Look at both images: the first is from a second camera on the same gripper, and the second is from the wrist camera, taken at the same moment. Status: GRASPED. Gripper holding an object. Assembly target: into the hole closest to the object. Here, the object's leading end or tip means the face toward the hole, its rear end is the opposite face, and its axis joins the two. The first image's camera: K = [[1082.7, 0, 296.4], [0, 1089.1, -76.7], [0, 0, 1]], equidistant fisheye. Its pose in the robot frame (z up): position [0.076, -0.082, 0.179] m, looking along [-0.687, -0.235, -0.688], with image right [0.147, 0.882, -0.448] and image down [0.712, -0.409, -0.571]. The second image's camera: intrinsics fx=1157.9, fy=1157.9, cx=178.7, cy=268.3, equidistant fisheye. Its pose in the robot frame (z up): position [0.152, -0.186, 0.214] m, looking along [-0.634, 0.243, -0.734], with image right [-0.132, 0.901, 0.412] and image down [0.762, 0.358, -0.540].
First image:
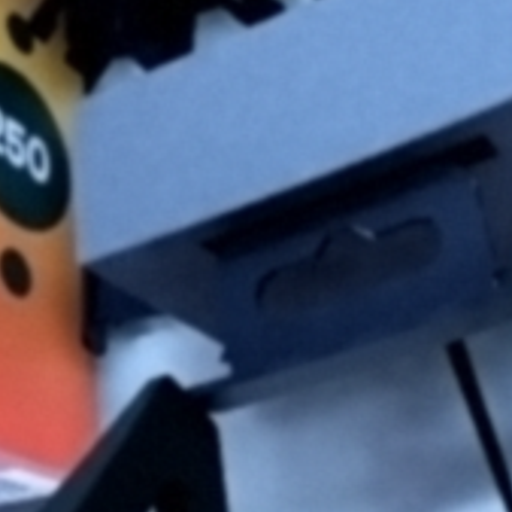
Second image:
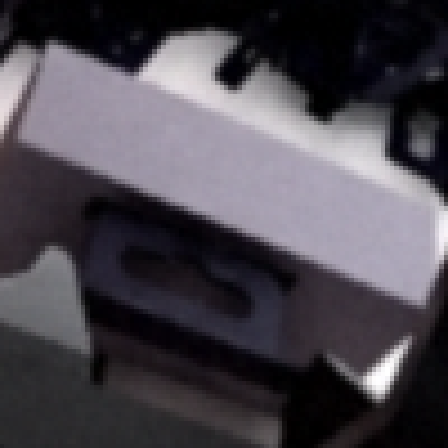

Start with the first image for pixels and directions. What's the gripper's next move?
It's lined up and straight, so slide it straight in.
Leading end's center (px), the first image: [336, 204]
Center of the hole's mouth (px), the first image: [346, 202]
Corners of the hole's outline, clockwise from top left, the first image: [198, 243], [484, 133], [499, 154], [222, 259]
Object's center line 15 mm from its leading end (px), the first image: [353, 297]
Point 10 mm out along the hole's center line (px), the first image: [358, 262]
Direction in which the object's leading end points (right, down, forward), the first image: [-0.14, -0.71, 0.69]
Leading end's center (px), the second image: [192, 243]
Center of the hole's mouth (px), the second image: [191, 246]
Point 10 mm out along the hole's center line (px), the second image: [185, 284]
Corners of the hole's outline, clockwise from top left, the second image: [93, 193], [300, 278], [283, 296], [80, 214]
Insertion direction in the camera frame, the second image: [0.13, -0.76, 0.63]
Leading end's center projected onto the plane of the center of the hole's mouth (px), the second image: [193, 239]
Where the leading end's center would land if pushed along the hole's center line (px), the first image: [335, 198]
